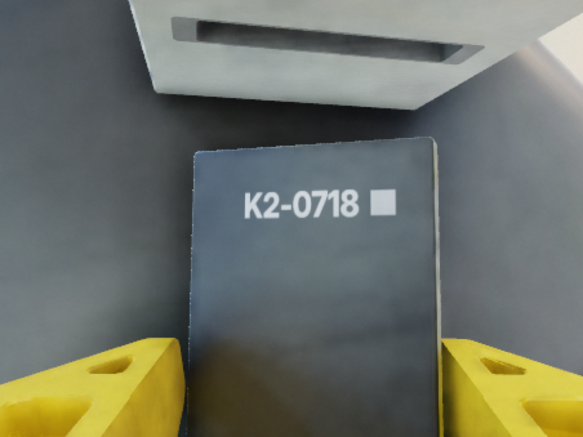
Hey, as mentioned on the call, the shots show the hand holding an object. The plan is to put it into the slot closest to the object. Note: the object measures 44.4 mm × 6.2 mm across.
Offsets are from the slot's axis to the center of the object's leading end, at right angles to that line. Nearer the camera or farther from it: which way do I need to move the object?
Nearer the camera.
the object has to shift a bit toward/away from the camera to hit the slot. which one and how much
toward, 1.4 mm
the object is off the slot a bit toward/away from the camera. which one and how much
away, 1.4 mm
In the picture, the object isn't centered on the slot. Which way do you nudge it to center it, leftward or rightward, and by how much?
Rightward, 3.7 mm
